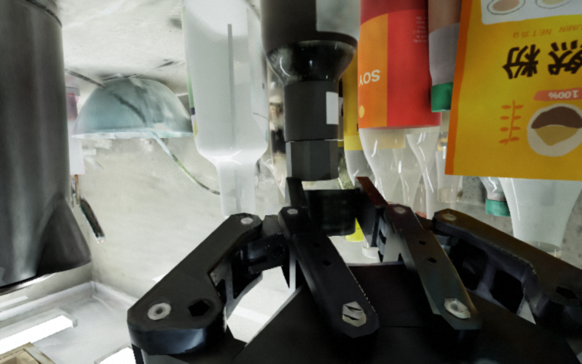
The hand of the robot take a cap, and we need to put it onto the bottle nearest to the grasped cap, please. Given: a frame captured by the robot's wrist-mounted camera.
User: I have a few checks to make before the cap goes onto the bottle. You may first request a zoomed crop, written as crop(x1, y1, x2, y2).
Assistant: crop(260, 120, 400, 260)
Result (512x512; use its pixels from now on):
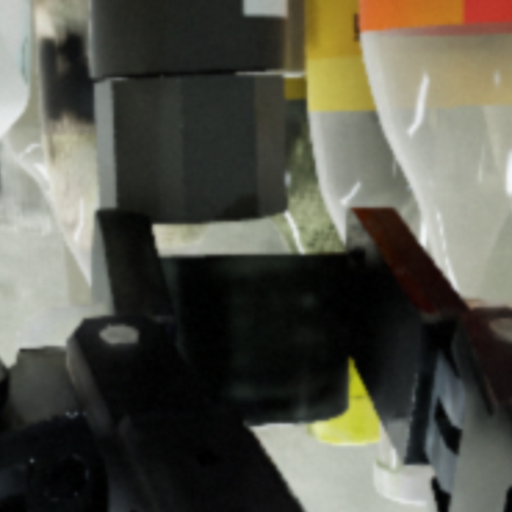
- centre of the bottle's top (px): (192, 214)
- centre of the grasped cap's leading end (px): (238, 253)
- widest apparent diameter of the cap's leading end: 218 px
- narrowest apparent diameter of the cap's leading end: 1 px
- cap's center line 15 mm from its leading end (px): (240, 351)
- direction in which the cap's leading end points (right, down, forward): [-0.02, -1.00, 0.02]
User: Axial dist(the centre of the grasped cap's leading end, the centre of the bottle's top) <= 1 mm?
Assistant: no
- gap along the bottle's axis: 6 mm
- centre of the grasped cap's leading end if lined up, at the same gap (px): (194, 255)
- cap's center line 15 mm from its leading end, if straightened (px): (241, 349)
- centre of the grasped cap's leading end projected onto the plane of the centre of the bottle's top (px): (236, 212)
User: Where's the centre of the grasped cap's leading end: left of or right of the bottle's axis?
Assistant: right
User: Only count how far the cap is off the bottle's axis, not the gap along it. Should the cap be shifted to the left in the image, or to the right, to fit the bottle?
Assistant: It should be shifted to the left.
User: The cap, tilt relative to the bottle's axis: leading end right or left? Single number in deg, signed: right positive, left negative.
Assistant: 1
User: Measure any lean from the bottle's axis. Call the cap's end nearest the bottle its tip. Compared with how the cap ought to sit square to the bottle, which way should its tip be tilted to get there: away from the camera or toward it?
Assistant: Toward it
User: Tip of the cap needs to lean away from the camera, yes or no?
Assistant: No
